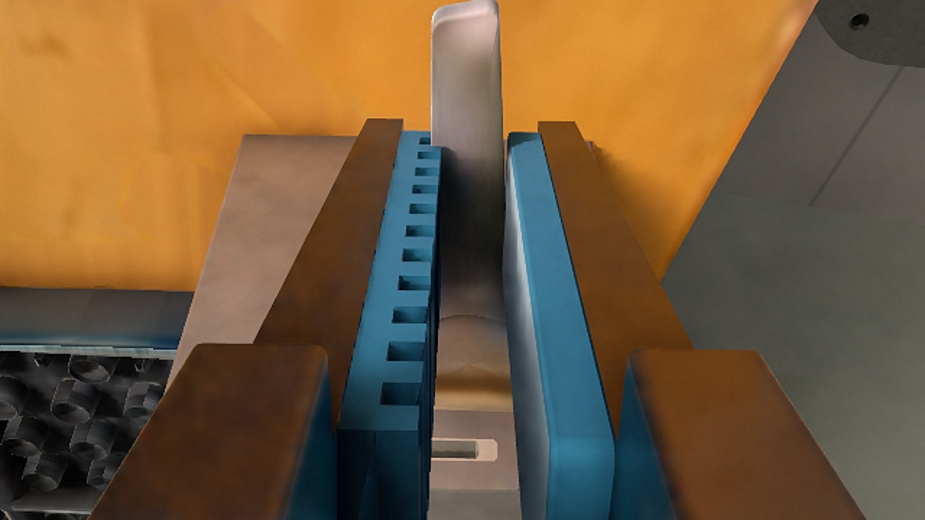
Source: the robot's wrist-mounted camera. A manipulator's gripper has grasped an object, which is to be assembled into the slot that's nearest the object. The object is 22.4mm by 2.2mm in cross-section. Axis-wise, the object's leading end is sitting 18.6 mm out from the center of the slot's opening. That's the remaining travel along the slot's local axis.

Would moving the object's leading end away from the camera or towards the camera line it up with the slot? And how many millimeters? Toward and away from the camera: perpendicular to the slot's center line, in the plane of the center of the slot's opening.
away, 5.4 mm
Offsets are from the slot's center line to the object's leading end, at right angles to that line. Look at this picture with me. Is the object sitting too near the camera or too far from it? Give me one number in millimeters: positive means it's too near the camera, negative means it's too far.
+5.4 mm
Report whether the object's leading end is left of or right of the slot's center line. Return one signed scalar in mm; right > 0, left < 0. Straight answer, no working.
+9.7
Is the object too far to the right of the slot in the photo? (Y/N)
Y
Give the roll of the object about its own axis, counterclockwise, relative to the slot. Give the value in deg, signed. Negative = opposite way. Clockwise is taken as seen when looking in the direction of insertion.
0
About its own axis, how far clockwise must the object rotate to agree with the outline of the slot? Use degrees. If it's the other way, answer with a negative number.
0
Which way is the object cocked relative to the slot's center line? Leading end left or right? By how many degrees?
right, 1 degree
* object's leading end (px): x=470, y=406
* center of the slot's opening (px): x=401, y=448
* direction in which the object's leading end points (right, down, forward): [0.00, 0.66, 0.75]
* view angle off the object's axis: 32 degrees
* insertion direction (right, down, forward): [-0.01, 0.69, 0.72]
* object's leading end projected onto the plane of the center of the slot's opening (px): x=467, y=478
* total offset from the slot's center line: 11.1 mm
